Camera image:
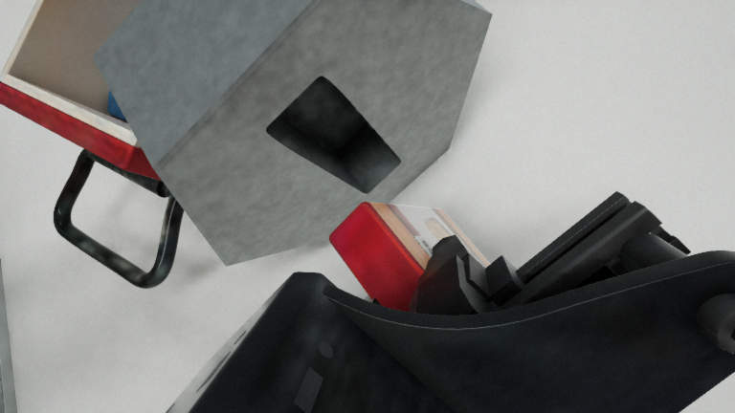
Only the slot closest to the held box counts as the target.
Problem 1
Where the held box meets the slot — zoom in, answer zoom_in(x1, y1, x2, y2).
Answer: zoom_in(240, 50, 500, 310)
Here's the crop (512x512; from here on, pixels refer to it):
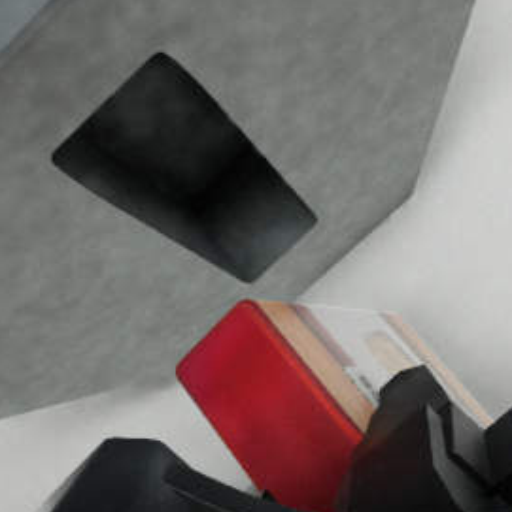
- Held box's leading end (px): [306, 333]
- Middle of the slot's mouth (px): [218, 198]
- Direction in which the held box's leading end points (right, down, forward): [-0.59, -0.73, 0.34]

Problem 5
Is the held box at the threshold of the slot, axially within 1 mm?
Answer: No
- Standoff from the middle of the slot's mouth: 25.6 mm
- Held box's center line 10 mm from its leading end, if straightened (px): [339, 373]
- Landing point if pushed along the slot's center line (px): [228, 239]

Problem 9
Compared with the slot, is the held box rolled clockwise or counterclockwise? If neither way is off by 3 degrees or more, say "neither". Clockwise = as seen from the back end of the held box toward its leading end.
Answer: Counterclockwise

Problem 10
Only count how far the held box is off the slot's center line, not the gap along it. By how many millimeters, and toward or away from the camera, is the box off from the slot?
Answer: 15.1 mm away from the camera.

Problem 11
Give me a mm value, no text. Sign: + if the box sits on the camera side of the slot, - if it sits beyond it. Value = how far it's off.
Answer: -15.1

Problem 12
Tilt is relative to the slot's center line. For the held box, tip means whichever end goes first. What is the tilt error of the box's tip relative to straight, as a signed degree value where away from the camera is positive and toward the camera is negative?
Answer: -2°

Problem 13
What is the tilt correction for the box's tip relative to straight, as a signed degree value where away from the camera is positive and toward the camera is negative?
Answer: +2°
